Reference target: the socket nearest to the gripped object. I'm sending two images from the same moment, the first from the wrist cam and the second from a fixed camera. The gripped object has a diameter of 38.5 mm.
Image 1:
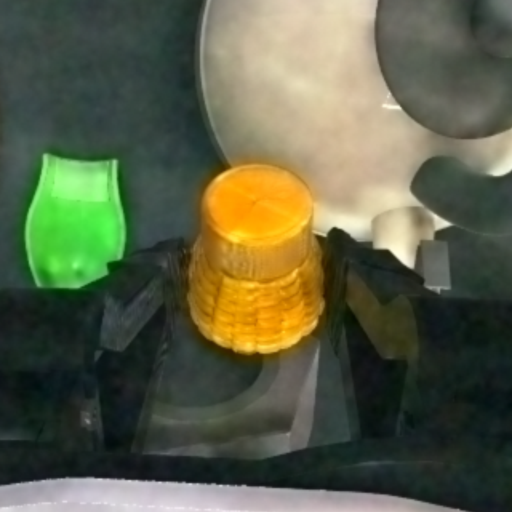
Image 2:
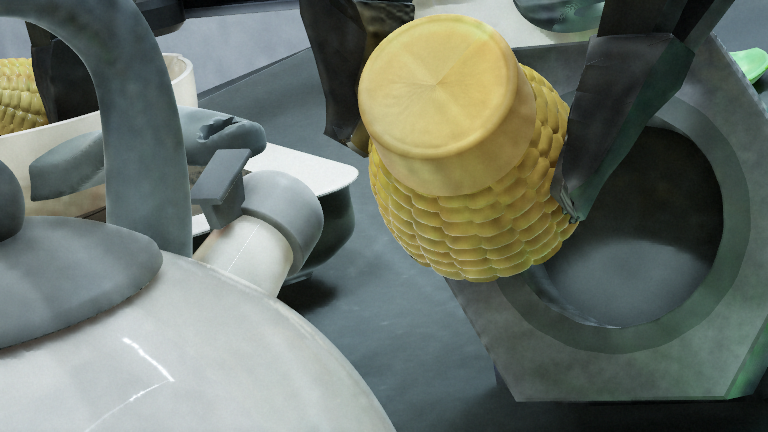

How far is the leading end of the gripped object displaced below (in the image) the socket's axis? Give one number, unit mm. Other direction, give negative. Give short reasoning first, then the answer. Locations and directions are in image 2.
Leading end at [487, 184], socket at [612, 217]
Gap along the axis ≈ 23.5 mm
Pushed straight in, it lands at [521, 196]
Its miss has a component of 23.6 px up in the image
Scale that way ≈ 5.17 px/mm
Offset = 23.6 / 5.17 = 4.6 mm
Answer: -4.6
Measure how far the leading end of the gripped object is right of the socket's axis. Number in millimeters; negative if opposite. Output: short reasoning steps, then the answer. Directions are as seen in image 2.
Leading end at [487, 184], socket at [612, 217]
Gap along the axis ≈ 23.5 mm
Pushed straight in, it lands at [521, 196]
Its miss has a component of 90.5 px left
Scale that way ≈ 5.08 px/mm
Offset = 90.5 / 5.08 = 17.8 mm
Answer: -17.8
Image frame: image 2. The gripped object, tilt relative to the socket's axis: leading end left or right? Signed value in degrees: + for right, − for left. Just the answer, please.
-4
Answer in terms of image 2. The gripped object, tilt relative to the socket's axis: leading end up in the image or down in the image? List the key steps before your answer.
Leading end at [487, 184]
30 mm back along its center line: [449, 110]
If it were straight, that would be at [434, 165]
The difference has a component of 56.3 px up in the image
At about 6.09 px/mm, that's 56.3 / 6.09 = 9.2 mm
Its rear end leans asin(9.2 / 30) = 18° that way, so its leading end points down in the image
Answer: Down
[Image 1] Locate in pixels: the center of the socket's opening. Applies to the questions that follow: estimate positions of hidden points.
[195, 358]
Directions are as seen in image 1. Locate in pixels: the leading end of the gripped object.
[255, 298]
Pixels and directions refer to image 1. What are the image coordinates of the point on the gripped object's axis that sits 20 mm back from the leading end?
[256, 253]
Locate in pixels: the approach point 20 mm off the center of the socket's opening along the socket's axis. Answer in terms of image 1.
[191, 306]
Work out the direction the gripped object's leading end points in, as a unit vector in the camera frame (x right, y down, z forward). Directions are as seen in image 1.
[0.07, 0.56, 0.83]
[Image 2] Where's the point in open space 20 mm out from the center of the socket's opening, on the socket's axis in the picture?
[588, 208]
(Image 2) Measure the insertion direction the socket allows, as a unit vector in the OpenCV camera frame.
[0.35, 0.08, 0.93]
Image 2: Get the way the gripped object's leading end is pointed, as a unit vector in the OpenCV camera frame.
[0.26, 0.39, 0.88]
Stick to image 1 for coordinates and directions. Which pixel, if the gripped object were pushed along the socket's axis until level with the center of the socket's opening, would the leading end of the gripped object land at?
[255, 359]
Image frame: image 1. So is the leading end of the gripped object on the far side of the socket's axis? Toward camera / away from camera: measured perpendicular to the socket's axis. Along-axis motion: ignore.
No
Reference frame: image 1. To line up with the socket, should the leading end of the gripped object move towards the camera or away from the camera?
Away
